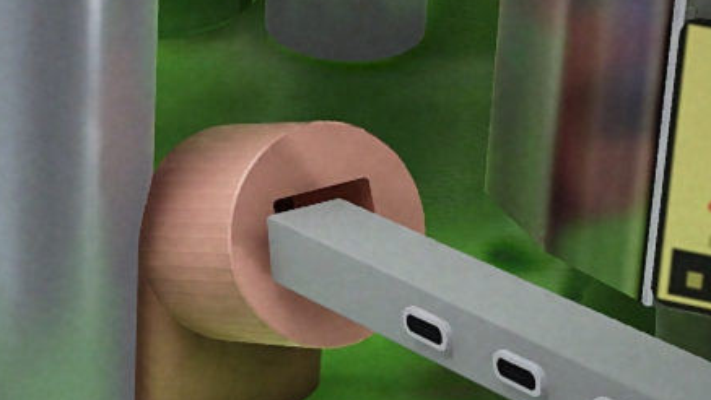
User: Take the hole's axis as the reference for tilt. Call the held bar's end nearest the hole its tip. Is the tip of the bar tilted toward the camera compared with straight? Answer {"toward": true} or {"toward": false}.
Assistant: {"toward": true}
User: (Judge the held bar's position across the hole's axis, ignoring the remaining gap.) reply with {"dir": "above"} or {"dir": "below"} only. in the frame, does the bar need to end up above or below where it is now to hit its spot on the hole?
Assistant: {"dir": "above"}
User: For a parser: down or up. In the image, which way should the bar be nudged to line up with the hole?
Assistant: up
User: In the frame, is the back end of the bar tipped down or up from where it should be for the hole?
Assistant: down
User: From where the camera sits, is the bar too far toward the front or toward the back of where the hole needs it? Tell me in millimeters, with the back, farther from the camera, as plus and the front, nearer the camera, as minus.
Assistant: -6.0 mm
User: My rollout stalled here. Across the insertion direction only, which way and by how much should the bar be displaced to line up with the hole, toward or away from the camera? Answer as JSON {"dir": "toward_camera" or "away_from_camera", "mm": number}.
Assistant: {"dir": "away_from_camera", "mm": 6.0}
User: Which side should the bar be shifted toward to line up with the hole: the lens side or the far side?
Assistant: the far side
